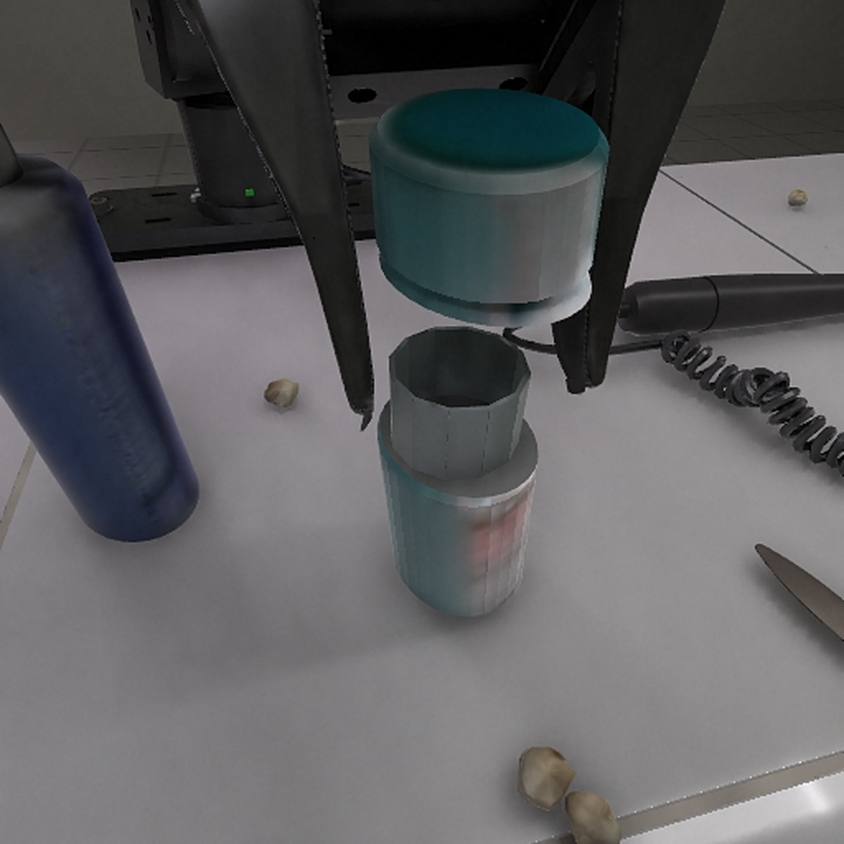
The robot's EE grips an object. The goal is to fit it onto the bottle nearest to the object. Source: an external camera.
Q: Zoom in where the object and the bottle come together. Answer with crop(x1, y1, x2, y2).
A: crop(180, 30, 690, 540)
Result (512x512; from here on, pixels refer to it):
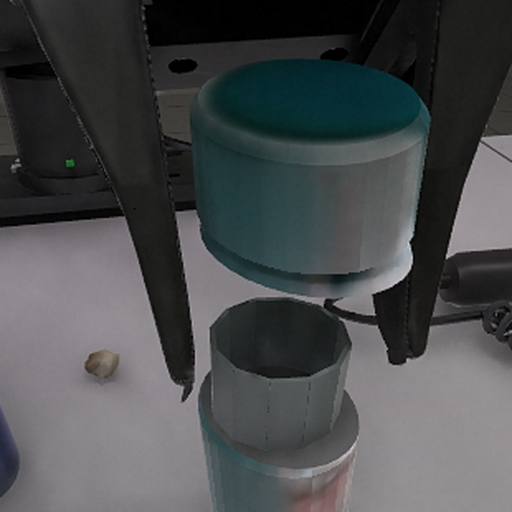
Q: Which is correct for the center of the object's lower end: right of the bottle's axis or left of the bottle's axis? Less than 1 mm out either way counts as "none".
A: Right
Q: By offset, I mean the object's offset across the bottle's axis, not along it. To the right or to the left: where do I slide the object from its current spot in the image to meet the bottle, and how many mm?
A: To the left, 3.0 mm
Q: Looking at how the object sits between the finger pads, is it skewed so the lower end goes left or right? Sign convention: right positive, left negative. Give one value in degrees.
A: -2
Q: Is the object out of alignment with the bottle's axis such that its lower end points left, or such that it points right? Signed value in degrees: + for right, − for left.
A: 0
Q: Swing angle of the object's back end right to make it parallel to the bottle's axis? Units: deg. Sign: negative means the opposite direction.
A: 0
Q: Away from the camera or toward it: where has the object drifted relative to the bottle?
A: Toward it
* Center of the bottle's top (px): (279, 335)
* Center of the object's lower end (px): (303, 234)
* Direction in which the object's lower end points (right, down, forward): [-0.01, 0.73, 0.69]
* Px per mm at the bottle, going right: 4.6
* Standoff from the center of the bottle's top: 24.6 mm
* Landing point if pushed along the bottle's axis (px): (293, 340)
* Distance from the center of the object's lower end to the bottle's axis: 3.2 mm
